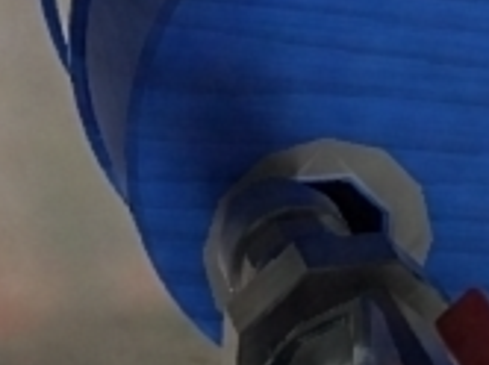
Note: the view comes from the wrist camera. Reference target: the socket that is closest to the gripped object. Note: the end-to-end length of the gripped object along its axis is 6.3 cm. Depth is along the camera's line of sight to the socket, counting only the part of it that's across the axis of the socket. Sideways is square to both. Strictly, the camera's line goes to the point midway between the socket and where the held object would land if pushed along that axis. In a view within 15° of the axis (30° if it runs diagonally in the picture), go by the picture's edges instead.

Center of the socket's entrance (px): (319, 247)
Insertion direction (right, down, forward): [-0.28, -0.36, 0.89]

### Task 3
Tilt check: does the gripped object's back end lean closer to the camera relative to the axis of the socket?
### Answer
No

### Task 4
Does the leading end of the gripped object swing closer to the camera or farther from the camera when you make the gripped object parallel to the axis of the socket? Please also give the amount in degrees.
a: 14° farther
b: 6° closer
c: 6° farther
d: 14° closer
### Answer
c
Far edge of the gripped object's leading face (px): (291, 260)
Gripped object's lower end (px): (269, 220)
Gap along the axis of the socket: 0.0022 m
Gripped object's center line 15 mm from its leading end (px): (316, 305)
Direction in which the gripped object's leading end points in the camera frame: [-0.33, -0.44, 0.84]
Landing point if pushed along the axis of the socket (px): (264, 211)

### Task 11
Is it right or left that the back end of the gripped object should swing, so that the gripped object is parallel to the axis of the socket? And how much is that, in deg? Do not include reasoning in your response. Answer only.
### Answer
Left, 1°
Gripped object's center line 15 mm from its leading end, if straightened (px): (307, 293)

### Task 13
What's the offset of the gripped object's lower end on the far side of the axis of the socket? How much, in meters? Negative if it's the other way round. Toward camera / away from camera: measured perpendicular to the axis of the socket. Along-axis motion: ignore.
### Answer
-0.0063
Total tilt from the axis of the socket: 6°
